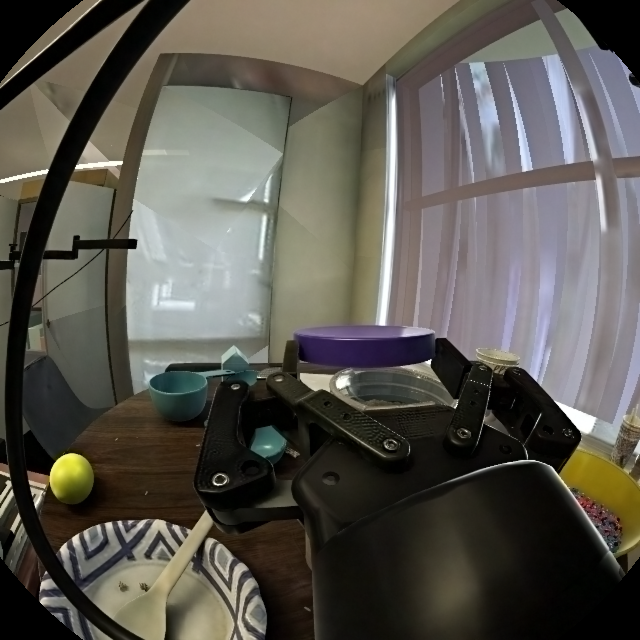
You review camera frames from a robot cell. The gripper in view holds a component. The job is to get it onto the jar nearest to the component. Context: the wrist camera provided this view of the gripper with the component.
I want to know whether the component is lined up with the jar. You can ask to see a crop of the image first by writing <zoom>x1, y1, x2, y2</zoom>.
<zoom>220, 210, 530, 520</zoom>
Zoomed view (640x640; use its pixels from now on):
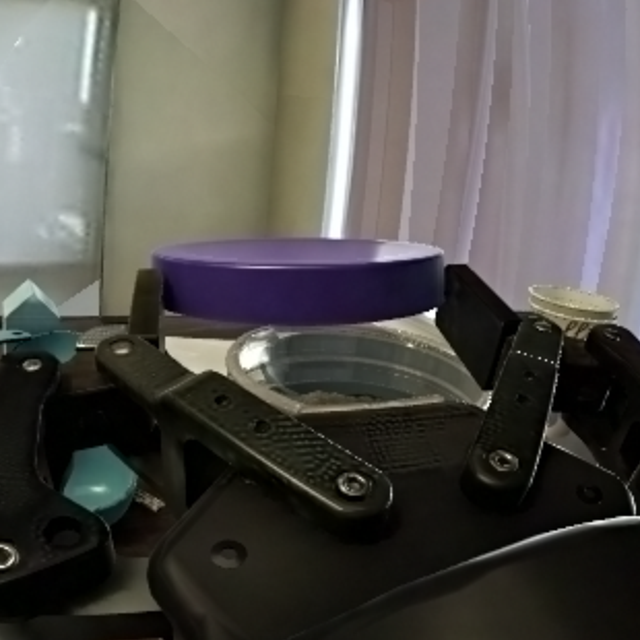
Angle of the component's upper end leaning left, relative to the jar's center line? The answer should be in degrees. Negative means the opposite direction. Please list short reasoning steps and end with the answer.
Lower end at [297, 293]
10 mm back along its center line: [297, 262]
If it were straight, that would be at [300, 262]
The difference has a component of 3.6 px left
At about 3.12 px/mm, that's 3.6 / 3.12 = 1.2 mm
Its upper end leans asin(1.2 / 10) = 7° that way, so its lower end points right
Final answer: 7
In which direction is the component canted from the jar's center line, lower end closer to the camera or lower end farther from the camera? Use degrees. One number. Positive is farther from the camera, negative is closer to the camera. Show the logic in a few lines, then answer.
If it were straight, the component would be seen about 76° from end-on
It's seen about 80° from end-on
Its upper end leans 80 - 76 = 4° farther from the camera, so its lower end points closer to the camera
Final answer: -4
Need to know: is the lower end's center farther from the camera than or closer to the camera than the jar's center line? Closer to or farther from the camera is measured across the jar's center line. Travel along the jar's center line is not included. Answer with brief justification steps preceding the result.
Lower end at [297, 293], jar at [363, 360]
Gap along the axis ≈ 17.9 mm
Pushed straight on, it lands at [290, 345]
Its miss has a component of 5.0 px farther from the camera
Scale that way ≈ 1.03 px/mm
Offset = 5.0 / 1.03 = 4.9 mm
Final answer: farther
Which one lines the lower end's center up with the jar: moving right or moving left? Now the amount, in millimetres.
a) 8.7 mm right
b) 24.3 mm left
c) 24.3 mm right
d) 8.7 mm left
c
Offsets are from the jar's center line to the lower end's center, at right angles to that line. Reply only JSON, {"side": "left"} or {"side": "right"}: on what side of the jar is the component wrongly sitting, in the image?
{"side": "left"}
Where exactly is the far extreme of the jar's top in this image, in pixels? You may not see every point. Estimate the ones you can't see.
[362, 322]
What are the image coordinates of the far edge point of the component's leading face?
[308, 273]
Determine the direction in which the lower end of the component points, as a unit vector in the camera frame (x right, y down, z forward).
[0.01, 1.00, 0.05]
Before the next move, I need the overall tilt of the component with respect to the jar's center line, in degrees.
8
